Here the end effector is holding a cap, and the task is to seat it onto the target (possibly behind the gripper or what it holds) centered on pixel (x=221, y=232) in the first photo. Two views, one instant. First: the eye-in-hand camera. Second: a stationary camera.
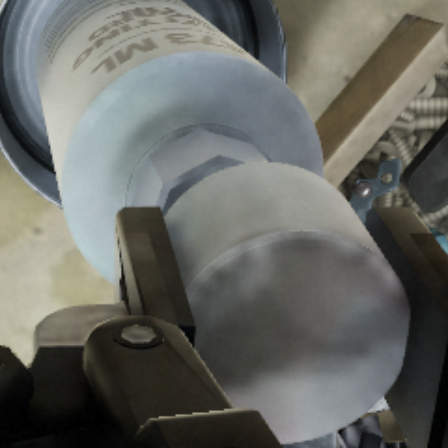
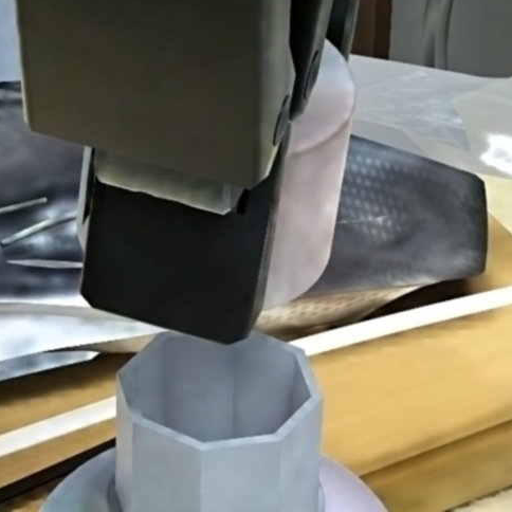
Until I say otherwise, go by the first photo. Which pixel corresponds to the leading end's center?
(255, 262)
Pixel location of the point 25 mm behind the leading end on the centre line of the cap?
(289, 342)
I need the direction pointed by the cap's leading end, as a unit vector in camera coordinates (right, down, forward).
[-0.01, -0.45, 0.89]
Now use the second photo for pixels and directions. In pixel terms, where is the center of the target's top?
(219, 385)
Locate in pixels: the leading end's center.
(203, 234)
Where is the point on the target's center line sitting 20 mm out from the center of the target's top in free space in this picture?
(223, 260)
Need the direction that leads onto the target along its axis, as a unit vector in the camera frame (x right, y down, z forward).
[-0.03, 0.82, 0.57]
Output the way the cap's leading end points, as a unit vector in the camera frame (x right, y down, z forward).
[-0.12, 0.79, 0.60]
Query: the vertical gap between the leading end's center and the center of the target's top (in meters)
0.023 m
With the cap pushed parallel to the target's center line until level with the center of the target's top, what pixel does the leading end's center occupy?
(199, 378)
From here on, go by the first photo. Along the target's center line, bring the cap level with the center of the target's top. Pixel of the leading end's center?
(225, 216)
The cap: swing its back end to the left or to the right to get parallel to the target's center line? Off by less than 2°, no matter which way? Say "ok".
ok
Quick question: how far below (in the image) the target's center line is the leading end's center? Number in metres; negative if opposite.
-0.003
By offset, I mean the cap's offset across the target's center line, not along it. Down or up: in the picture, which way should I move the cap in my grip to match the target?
down
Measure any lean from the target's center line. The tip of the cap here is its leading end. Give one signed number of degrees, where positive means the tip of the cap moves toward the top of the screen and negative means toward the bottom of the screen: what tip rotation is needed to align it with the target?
-6
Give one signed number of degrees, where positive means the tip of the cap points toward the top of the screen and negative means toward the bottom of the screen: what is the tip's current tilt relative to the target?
6
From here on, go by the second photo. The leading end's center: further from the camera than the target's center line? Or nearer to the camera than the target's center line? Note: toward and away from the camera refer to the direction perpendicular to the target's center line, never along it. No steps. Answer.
Further
